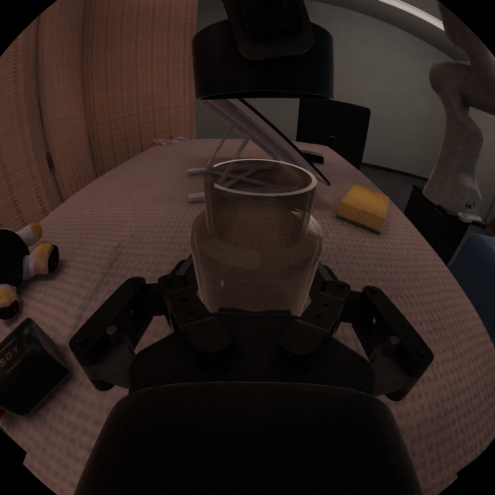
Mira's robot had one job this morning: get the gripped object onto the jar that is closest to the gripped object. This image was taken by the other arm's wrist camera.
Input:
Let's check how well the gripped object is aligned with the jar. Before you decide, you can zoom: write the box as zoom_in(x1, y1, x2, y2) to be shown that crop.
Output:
zoom_in(180, 50, 370, 240)
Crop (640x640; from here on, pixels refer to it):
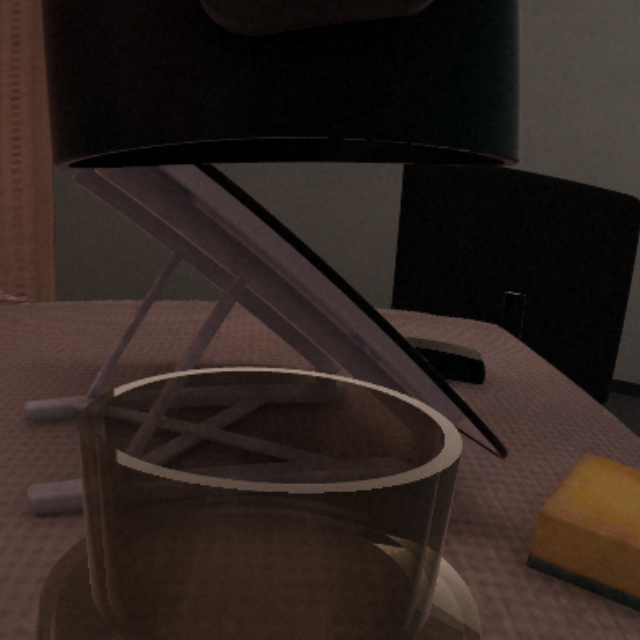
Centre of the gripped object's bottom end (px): [286, 153]
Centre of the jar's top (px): [271, 414]
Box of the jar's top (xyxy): [78, 367, 464, 492]
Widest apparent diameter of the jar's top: 386 px
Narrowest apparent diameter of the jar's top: 124 px
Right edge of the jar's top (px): [459, 431]
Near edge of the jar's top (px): [266, 492]
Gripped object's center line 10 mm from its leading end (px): [283, 83]
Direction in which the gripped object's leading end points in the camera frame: [0.04, 0.80, 0.60]
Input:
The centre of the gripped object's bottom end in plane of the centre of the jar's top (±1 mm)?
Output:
No
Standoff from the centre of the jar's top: 37.7 mm
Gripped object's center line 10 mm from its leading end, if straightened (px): [289, 83]
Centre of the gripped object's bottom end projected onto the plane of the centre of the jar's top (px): [273, 412]
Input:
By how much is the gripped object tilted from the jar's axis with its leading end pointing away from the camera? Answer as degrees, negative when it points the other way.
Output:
0
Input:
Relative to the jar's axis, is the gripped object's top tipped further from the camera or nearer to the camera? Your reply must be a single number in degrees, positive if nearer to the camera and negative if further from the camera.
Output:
0
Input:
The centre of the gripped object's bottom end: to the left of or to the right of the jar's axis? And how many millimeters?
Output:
0.4 mm right
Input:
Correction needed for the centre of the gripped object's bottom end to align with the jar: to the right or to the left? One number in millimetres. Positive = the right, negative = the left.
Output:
-0.4
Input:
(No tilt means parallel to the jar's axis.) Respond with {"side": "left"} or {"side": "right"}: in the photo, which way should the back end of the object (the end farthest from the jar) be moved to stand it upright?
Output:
{"side": "right"}
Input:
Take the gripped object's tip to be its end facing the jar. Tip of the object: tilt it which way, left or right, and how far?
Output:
4° to the left
